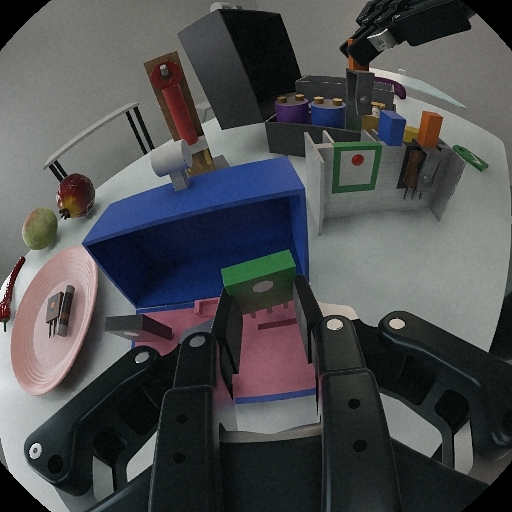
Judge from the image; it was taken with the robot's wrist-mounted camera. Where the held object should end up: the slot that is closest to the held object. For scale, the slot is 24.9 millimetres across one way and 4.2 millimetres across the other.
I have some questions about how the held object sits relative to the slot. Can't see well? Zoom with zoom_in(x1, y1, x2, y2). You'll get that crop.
zoom_in(200, 240, 310, 350)
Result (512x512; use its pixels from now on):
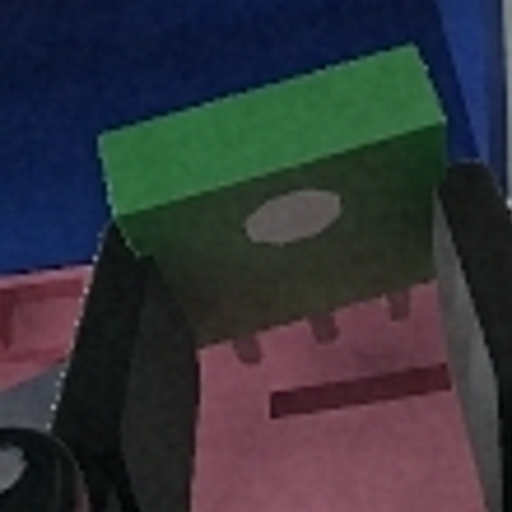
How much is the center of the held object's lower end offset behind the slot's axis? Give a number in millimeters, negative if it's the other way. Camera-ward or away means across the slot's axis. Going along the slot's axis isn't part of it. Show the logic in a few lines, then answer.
Bottom at (327, 340), slot at (359, 391)
Gap along the axis ≈ 6.8 mm
Pushed straight in, it lands at (333, 358)
Its miss has a component of 39.7 px away from the viewer
Scale that way ≈ 6.76 px/mm
Offset = 39.7 / 6.76 = 5.9 mm
Answer: 5.9
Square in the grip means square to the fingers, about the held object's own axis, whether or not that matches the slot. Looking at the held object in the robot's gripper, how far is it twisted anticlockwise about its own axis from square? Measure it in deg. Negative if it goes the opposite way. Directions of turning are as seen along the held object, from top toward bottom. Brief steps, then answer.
Across its bottom, its midline runs from (248, 363) to (405, 316)
Square in the fingers, that would run from (246, 351) to (408, 328)
So it's rolled about 9° anticlockwise
Answer: 9
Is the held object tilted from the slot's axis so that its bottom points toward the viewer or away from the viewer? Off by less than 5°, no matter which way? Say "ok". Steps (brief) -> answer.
Bottom at (327, 340)
50 mm back along its center line: (274, 150)
If it were straight, that would be at (262, 138)
The difference has a component of 14.7 px toward the viewer
At about 9.12 px/mm, that's 14.7 / 9.12 = 1.6 mm
Its top leans asin(1.6 / 50) = 2° that way, so its bottom points away from the viewer
Answer: ok
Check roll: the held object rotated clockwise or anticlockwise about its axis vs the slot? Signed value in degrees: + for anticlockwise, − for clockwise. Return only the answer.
8
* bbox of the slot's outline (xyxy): [269, 364, 449, 418]
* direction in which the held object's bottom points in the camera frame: [0.15, 0.56, 0.81]
